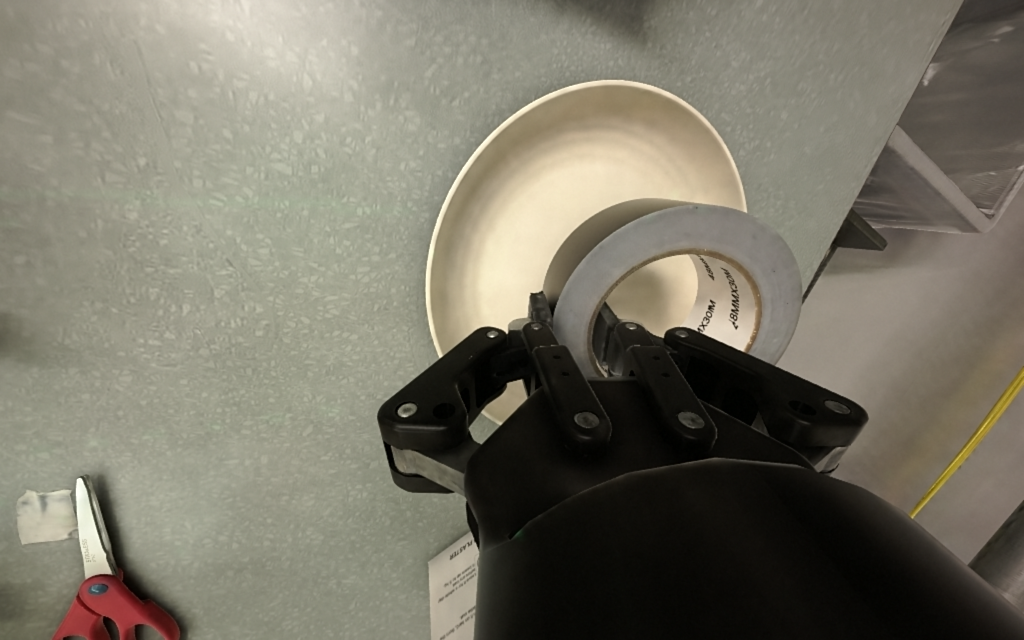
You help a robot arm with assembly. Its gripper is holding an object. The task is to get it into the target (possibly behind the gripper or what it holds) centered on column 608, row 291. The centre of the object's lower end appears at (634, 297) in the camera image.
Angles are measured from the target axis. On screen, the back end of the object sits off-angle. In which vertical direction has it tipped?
Down
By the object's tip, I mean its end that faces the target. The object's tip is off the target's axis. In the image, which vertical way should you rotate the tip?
Down
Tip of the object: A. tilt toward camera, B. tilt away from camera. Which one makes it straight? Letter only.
A
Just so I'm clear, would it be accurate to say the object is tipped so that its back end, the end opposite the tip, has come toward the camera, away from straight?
Yes
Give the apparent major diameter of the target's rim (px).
364
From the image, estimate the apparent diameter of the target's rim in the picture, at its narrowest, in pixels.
298
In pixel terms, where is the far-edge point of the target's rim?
(718, 334)
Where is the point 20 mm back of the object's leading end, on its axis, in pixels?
(647, 309)
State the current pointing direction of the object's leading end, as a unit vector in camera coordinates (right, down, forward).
[0.00, -0.41, 0.91]
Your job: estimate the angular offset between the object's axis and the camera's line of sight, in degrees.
29
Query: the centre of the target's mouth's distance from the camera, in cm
23.4 cm
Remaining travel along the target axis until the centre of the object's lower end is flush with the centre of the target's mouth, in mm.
28.1 mm
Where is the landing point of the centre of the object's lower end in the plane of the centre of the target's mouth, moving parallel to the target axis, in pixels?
(608, 287)
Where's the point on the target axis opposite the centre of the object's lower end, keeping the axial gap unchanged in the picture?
(633, 301)
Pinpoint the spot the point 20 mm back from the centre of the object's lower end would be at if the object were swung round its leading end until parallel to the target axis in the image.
(657, 306)
